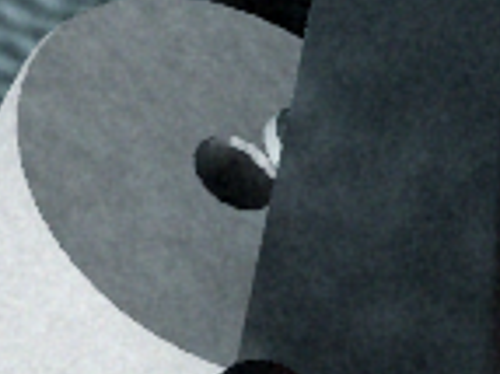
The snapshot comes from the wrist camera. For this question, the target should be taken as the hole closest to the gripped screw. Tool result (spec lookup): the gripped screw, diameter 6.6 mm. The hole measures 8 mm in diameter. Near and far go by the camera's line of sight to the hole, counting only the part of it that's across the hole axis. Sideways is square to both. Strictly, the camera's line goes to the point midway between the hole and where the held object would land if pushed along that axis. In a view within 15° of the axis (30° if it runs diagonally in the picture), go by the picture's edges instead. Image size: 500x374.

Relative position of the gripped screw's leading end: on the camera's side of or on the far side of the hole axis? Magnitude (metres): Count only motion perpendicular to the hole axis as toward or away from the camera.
0.0040 m to the camera's side
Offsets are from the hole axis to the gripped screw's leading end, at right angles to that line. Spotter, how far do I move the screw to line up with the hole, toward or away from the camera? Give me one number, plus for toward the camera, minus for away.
-4.0 mm
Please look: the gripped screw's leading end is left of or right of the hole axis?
right
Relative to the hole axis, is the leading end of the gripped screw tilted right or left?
left
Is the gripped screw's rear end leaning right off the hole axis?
yes
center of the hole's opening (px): (236, 172)
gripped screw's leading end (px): (284, 159)
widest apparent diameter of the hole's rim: 94 px
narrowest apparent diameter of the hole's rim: 64 px
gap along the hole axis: 0.0076 m
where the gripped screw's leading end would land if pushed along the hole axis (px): (245, 219)
